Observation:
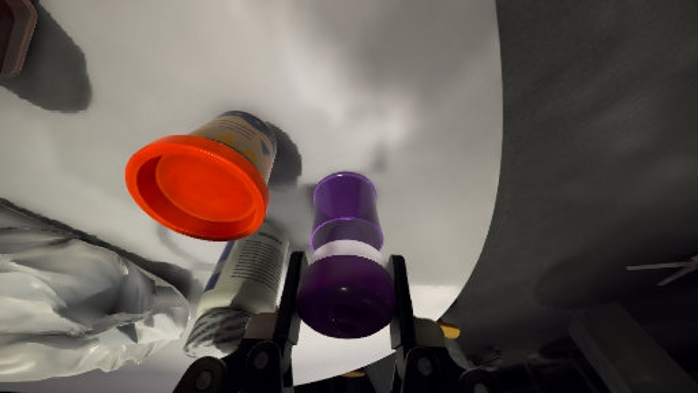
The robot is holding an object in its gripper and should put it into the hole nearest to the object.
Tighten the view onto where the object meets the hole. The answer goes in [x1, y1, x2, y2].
[260, 180, 420, 340]
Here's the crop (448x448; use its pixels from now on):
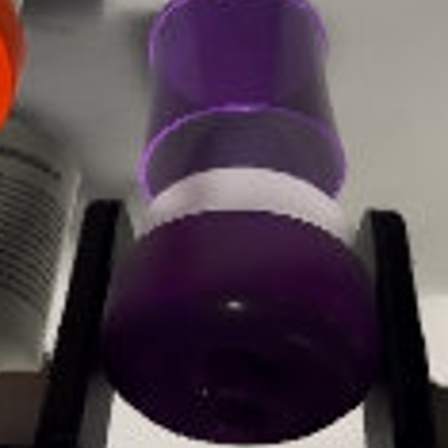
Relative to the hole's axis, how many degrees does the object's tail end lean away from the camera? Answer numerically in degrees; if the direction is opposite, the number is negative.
-5
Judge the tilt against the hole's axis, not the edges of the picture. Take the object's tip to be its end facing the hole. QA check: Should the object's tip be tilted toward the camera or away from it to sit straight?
The tip should be tilted 5° toward the camera.
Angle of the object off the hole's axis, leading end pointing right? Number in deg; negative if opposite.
4
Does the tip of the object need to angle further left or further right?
Further left
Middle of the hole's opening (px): [243, 177]
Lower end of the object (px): [244, 242]
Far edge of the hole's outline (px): [245, 233]
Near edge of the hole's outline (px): [240, 108]
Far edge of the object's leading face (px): [246, 304]
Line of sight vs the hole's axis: 51 degrees
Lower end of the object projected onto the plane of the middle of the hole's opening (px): [242, 177]
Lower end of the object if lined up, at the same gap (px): [246, 242]
